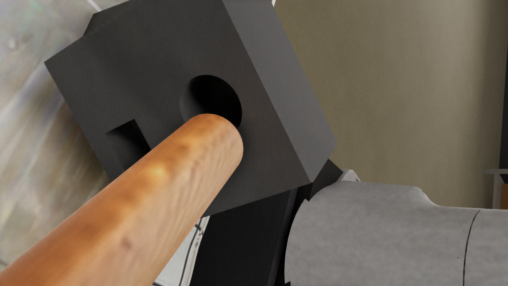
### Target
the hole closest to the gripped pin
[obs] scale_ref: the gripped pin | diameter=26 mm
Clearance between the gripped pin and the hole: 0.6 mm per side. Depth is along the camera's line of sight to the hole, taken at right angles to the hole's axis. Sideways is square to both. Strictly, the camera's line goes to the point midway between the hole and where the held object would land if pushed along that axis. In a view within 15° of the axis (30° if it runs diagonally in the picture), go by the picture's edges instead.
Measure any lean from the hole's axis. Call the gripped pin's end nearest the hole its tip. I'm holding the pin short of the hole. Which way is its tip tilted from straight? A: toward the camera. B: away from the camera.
B
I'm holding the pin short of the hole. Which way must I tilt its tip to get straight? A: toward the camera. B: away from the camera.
A
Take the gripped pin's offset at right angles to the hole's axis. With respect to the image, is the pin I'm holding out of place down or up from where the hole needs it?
down
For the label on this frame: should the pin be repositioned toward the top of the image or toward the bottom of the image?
Top
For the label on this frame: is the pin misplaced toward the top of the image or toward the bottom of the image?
Bottom
